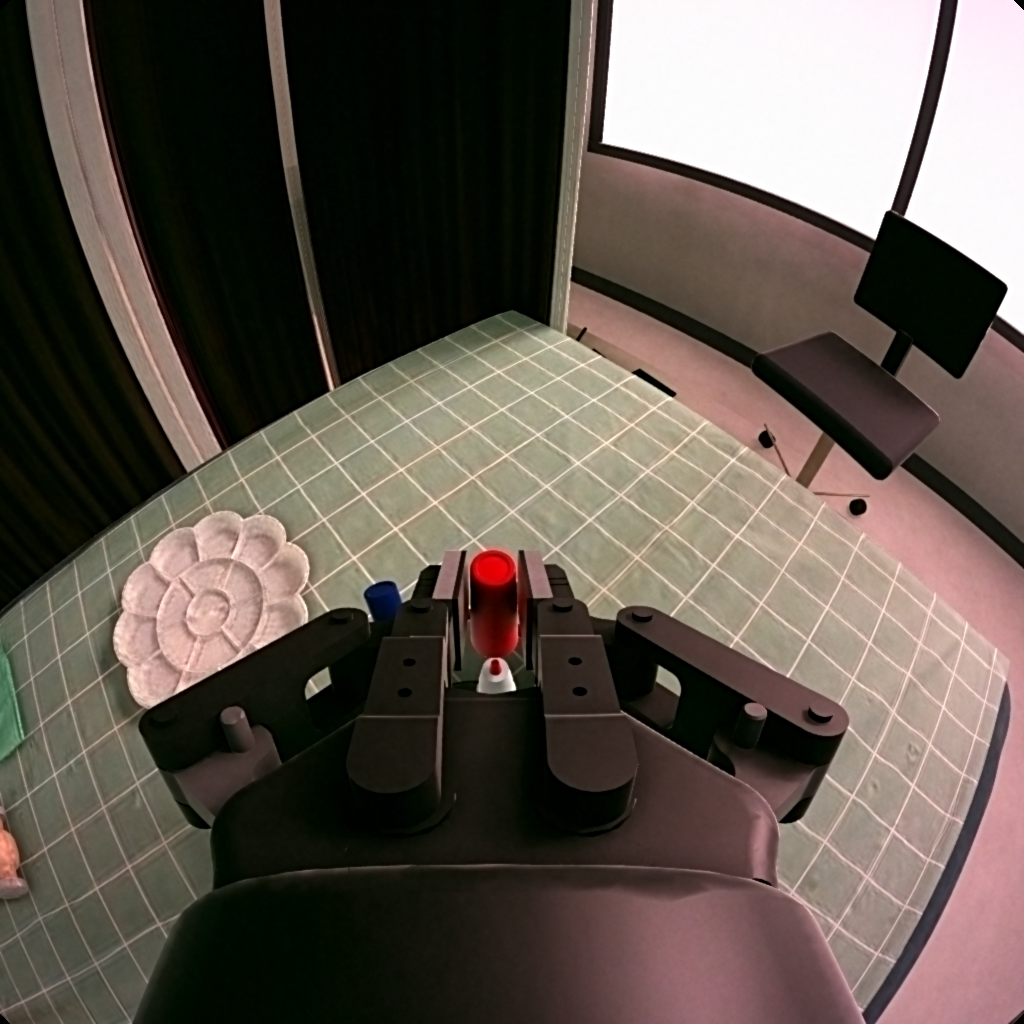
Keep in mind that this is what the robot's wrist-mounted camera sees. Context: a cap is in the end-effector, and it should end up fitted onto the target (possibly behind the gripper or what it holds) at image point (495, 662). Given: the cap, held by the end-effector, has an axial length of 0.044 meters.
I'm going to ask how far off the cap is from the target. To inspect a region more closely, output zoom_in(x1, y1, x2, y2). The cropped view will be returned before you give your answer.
zoom_in(450, 580, 550, 680)
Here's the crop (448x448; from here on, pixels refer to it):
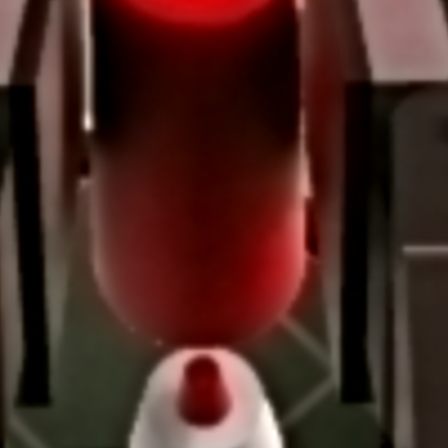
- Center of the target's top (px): (202, 371)
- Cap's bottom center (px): (199, 255)
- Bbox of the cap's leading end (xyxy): [93, 164, 304, 350]
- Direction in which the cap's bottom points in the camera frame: [-0.02, 0.66, 0.75]
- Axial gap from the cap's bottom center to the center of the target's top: 5 mm
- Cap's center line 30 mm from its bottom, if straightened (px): (192, 78)
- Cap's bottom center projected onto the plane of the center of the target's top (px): (200, 280)
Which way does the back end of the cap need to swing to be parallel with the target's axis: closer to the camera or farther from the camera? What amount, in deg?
Closer, 3°
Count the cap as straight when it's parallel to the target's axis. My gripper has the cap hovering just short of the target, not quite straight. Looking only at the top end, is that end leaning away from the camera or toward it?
Away from the camera.
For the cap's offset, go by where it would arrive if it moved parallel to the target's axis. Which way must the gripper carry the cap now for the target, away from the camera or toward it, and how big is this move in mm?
Toward the camera, 8 mm.
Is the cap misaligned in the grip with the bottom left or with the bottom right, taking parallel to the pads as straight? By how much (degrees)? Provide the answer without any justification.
0°
